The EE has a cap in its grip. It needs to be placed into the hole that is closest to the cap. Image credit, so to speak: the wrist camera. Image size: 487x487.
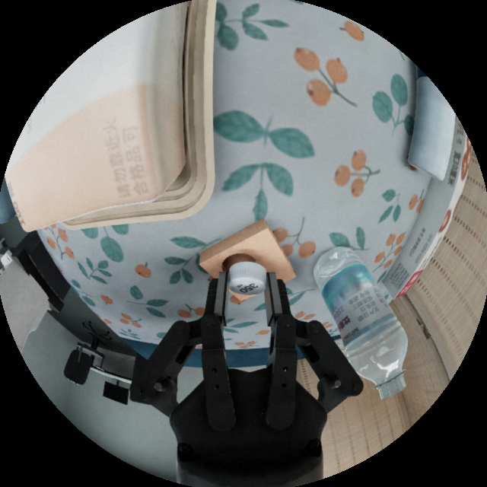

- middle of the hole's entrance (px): [239, 266]
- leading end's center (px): [247, 271]
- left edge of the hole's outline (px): [221, 268]
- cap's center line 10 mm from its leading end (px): [247, 282]
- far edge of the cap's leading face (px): [249, 280]
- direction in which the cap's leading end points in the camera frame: [0.07, -0.75, 0.65]
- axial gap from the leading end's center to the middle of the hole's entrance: 15.9 mm
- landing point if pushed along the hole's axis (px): [245, 258]

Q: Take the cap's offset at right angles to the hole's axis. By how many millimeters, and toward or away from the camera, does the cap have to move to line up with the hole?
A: 9.2 mm away from the camera.

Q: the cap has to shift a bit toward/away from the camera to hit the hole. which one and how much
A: away, 9.2 mm

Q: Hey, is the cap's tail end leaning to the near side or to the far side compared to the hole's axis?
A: far side

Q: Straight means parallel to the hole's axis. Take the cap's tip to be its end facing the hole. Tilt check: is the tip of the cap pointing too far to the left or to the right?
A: right

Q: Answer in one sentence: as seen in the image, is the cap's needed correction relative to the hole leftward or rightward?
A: Its needed correction is leftward.
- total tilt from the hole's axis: 15°
